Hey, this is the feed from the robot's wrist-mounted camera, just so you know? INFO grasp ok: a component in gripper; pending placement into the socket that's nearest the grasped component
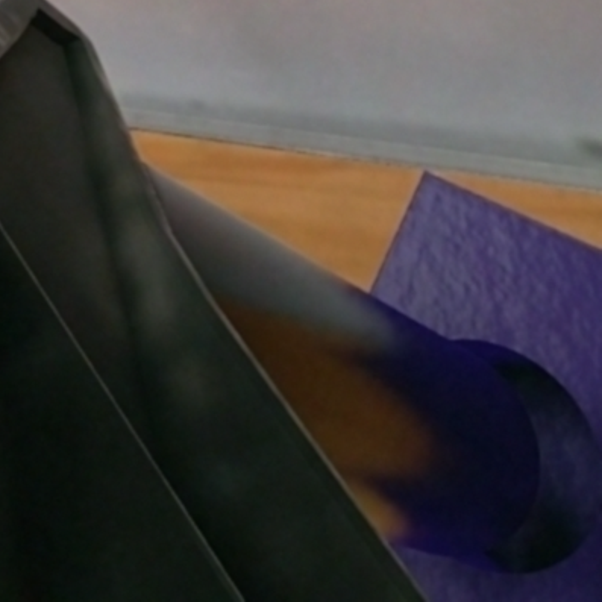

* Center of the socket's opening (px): (480, 450)
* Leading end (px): (432, 442)
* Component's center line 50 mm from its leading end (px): (315, 393)
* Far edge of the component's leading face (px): (335, 409)
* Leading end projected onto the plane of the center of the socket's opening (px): (460, 452)
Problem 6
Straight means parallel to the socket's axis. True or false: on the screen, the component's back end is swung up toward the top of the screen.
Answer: True
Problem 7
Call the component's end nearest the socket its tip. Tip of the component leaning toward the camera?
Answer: Yes
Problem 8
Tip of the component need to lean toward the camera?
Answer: No
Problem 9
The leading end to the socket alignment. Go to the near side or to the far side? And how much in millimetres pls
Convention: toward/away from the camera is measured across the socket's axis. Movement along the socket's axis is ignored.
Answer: Near side, 3.3 mm
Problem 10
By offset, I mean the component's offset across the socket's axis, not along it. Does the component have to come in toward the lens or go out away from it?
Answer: in
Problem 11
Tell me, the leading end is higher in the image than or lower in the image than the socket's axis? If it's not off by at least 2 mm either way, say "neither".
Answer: neither
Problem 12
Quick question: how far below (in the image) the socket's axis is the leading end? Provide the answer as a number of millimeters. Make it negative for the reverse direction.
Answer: 1.5
